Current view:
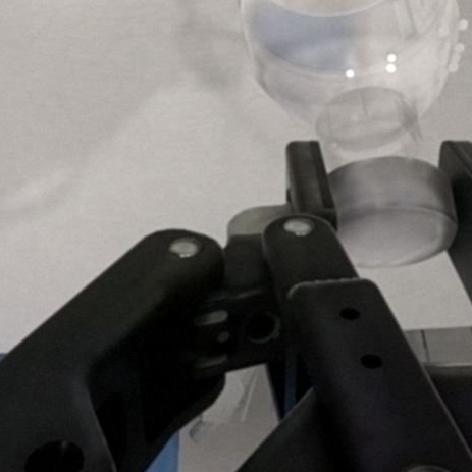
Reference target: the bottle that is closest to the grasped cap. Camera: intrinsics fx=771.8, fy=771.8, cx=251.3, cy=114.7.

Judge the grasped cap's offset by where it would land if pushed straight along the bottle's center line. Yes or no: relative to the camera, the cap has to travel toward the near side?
No

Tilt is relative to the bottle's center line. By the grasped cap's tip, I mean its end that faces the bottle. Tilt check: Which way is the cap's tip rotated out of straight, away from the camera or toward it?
The tip is rotated 11° toward the camera.

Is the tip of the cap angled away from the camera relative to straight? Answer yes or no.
no

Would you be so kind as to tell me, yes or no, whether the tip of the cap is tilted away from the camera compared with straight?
No

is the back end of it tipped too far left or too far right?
left
